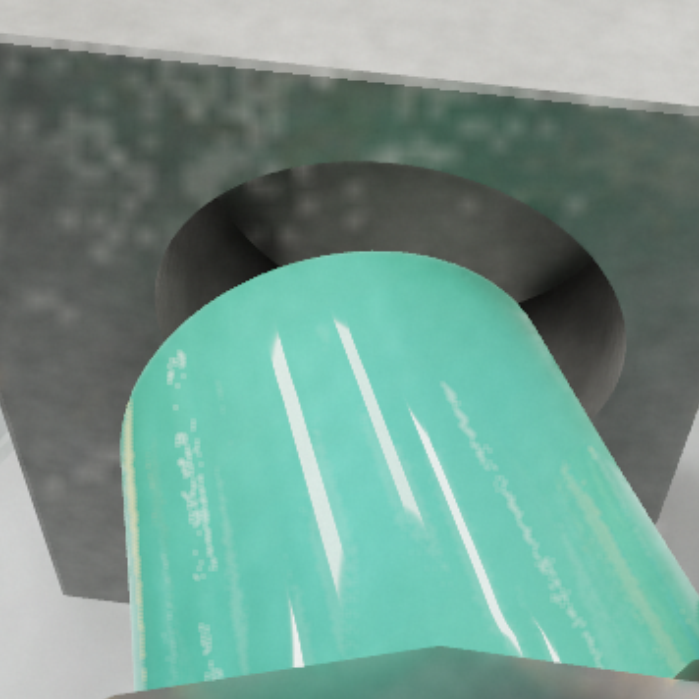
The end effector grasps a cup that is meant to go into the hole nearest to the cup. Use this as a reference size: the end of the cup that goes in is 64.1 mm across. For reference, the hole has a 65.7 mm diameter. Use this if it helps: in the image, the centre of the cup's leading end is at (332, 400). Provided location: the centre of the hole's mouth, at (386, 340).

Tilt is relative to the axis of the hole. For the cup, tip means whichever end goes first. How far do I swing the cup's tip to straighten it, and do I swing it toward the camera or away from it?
8°, toward the camera

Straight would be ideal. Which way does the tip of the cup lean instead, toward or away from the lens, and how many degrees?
Away from the lens, 8°

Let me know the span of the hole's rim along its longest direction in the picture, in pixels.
474 px

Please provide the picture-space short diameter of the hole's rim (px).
308 px

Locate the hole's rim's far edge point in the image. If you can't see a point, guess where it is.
(361, 471)

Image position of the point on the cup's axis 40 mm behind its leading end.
(403, 639)

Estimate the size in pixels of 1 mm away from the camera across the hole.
4.6

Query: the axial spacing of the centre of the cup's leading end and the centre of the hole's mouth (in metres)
0.0107 m

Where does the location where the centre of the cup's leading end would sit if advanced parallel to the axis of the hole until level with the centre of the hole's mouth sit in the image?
(343, 339)

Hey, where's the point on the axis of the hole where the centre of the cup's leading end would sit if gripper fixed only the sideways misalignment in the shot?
(376, 401)

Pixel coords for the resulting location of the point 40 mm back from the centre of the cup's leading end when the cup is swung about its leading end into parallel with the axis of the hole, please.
(284, 658)
